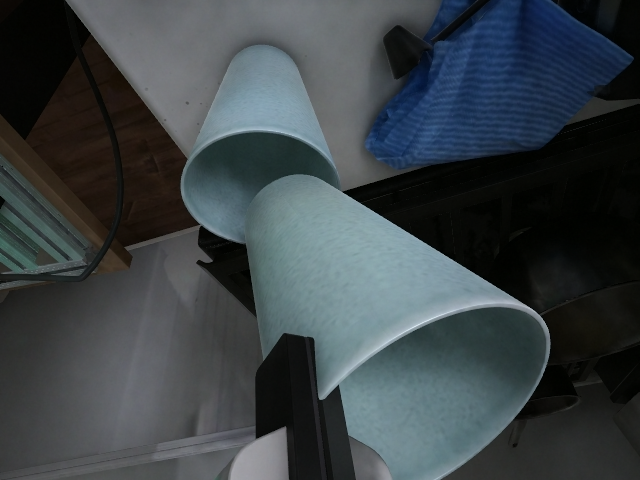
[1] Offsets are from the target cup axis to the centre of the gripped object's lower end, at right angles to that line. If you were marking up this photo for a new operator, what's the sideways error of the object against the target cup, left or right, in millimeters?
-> Right, 16.5 mm

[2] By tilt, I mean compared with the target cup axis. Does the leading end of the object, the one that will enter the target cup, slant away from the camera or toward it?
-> away

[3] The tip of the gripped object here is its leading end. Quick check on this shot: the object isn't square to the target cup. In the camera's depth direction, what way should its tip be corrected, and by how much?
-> Toward the camera, 19°

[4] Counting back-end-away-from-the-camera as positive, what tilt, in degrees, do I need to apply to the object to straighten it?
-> 19 degrees

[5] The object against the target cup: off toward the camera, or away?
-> away

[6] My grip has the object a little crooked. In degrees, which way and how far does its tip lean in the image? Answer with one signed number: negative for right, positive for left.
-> 15°

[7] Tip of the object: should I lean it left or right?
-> Right.
